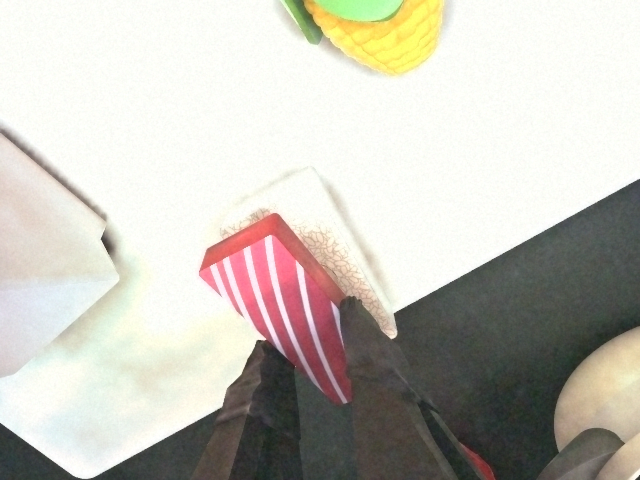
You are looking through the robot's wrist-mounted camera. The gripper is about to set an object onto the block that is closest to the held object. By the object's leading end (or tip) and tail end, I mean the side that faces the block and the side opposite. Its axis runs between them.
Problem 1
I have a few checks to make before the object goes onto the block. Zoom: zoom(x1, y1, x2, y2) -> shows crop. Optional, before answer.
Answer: zoom(140, 80, 530, 470)
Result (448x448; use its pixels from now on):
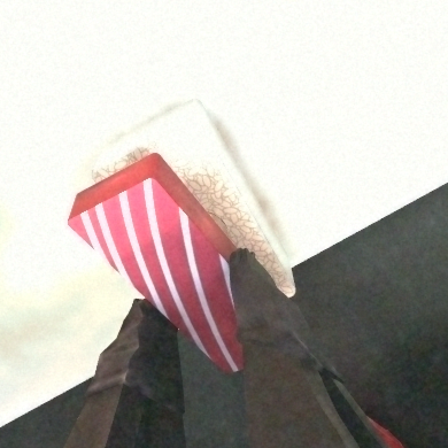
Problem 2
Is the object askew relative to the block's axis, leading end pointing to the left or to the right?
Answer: Left
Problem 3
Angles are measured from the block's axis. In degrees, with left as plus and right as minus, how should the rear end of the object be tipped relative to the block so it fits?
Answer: +1.8°
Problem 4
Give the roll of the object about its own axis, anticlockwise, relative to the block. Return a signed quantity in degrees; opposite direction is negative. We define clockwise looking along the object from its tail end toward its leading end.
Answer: 2.9
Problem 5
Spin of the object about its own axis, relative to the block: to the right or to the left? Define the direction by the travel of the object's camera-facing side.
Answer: Left
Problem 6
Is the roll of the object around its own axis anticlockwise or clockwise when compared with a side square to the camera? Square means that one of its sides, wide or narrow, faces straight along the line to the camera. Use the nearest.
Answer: Anticlockwise
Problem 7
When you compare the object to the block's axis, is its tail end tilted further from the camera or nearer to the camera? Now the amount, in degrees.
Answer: Further, 11.9°
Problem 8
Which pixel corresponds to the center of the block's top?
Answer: [198, 237]
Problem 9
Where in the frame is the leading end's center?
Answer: [197, 263]
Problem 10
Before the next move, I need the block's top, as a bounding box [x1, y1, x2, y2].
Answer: [86, 116, 300, 335]
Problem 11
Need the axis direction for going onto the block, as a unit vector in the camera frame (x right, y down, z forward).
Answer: [0.03, -0.44, 0.90]
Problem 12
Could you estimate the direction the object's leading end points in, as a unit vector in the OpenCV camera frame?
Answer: [0.01, -0.61, 0.79]
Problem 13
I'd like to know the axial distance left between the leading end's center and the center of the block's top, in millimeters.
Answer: 13.9 mm
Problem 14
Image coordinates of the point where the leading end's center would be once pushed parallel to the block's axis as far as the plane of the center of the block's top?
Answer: [199, 237]
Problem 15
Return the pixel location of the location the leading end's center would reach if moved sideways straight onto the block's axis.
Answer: [197, 263]
